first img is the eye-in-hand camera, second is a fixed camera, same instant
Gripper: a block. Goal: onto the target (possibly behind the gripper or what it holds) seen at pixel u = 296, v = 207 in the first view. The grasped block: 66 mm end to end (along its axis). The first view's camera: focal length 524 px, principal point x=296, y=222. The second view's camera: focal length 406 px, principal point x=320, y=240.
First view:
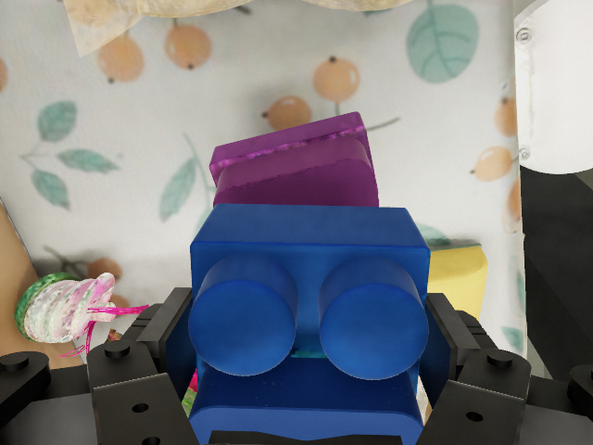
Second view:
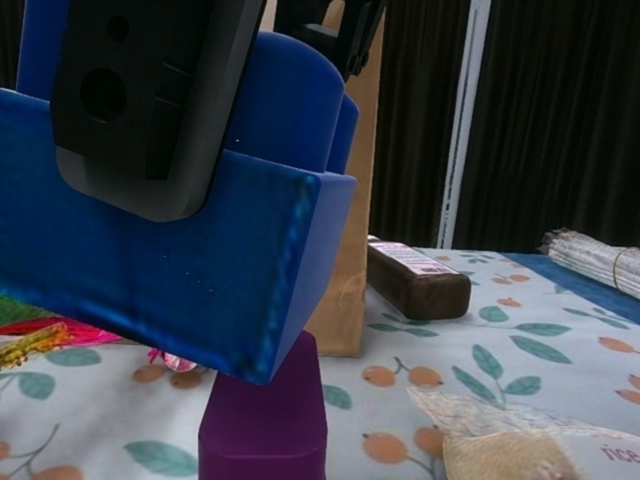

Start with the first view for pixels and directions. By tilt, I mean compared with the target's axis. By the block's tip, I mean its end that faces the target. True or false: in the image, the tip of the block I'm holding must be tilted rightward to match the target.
False
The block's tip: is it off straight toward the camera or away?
Away, by 11°.
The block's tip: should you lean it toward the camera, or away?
toward
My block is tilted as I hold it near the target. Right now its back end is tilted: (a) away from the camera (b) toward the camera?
b
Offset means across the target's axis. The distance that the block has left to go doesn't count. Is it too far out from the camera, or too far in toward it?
Too far out from the camera, 21 mm.
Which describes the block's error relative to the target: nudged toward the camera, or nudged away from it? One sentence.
It's nudged away from the camera.
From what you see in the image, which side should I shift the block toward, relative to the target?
The left
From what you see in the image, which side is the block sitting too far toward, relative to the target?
The right
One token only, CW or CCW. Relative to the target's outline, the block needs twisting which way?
CCW
